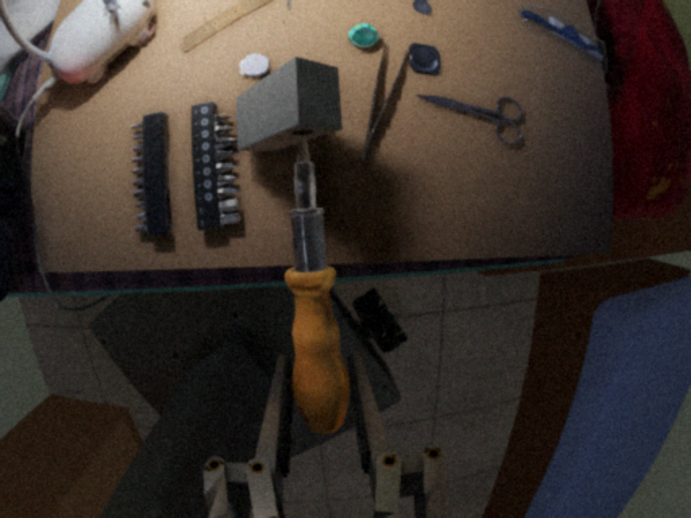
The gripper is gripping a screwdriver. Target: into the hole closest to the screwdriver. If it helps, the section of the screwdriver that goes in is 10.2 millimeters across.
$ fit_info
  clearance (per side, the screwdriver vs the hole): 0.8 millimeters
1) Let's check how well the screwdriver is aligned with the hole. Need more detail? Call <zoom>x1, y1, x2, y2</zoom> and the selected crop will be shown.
<zoom>240, 70, 380, 210</zoom>
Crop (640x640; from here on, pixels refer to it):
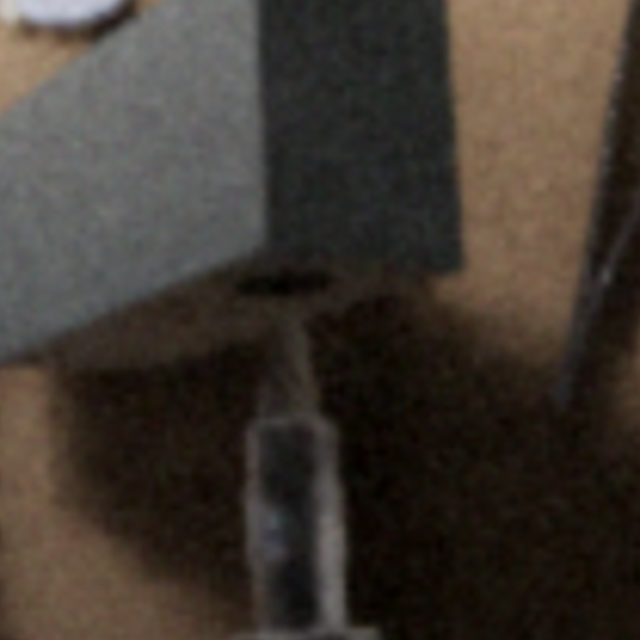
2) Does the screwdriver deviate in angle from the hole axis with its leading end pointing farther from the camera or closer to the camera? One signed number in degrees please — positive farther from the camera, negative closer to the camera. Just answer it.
-1
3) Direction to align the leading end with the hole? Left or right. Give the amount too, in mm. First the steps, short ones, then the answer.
Leading end at [284, 303], hole at [282, 284]
Gap along the axis ≈ 1.8 mm
Pushed straight in, it lands at [283, 288]
Its miss has a component of 0.1 px right
Scale that way ≈ 8.82 px/mm
Offset = 0.1 / 8.82 = 0.0 mm
=> 0.0 mm
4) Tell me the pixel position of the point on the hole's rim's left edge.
[230, 288]
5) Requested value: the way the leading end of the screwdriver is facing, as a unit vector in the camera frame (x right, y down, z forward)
[-0.05, -0.98, -0.20]
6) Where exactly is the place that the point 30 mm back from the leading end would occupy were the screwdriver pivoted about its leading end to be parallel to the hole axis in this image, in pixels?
[301, 561]
